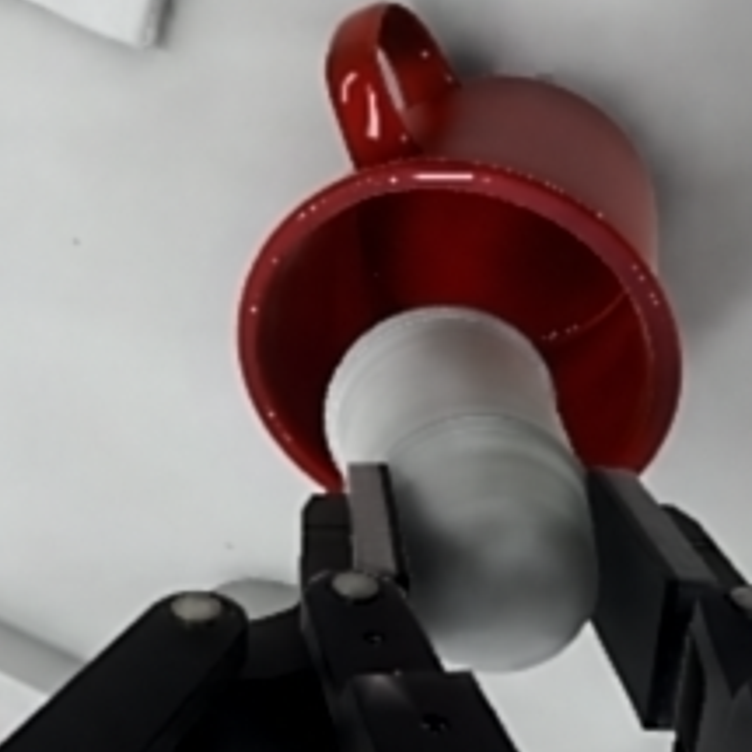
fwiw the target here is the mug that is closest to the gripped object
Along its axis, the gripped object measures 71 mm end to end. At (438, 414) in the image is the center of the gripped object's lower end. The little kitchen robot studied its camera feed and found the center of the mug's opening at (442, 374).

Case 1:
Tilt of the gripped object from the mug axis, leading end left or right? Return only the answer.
Left
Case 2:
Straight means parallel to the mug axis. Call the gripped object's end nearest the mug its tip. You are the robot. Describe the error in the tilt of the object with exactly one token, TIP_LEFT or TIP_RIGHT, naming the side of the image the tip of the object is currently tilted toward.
TIP_LEFT
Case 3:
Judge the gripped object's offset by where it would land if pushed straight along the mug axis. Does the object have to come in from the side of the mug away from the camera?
Yes
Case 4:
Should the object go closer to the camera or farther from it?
Closer
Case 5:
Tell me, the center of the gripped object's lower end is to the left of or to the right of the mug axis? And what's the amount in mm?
Right, 2.0 mm
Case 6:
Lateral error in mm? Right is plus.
2.0 mm
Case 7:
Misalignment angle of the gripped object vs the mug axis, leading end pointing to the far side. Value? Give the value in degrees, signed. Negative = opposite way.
+18
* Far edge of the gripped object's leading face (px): (411, 513)
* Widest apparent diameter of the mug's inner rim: 407 px
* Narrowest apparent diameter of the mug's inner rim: 331 px
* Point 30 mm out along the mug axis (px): (411, 457)
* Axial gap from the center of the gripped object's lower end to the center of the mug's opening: 9.8 mm
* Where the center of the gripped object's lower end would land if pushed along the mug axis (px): (447, 388)
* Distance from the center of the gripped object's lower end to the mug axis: 3.6 mm
